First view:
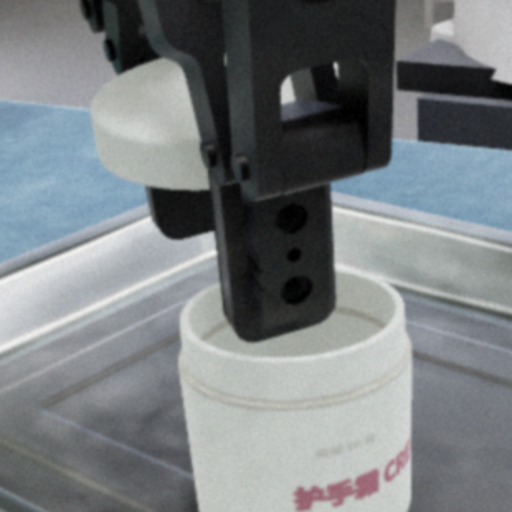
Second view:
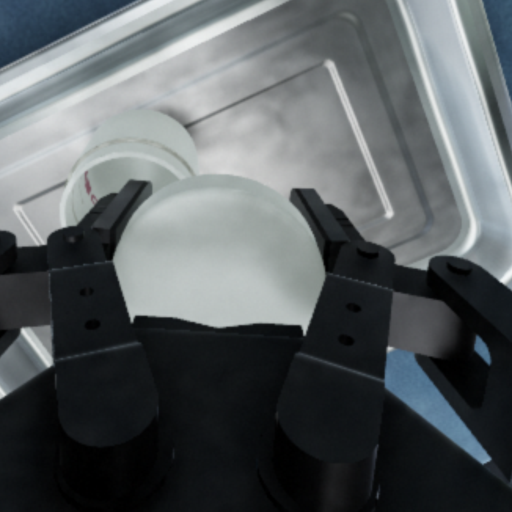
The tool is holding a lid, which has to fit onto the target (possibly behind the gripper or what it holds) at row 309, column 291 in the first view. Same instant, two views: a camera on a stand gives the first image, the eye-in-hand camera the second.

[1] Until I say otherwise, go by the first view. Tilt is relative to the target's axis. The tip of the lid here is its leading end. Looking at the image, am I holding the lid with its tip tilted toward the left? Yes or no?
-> No
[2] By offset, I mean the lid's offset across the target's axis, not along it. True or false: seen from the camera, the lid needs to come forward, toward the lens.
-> True
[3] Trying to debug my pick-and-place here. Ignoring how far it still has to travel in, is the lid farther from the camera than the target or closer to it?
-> Farther
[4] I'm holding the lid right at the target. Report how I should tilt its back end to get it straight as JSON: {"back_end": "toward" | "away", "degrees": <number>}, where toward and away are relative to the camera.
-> {"back_end": "away", "degrees": 6}
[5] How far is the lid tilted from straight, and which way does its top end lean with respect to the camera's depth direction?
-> 6 degrees, top end toward the camera
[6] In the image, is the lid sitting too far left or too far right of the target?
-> Left
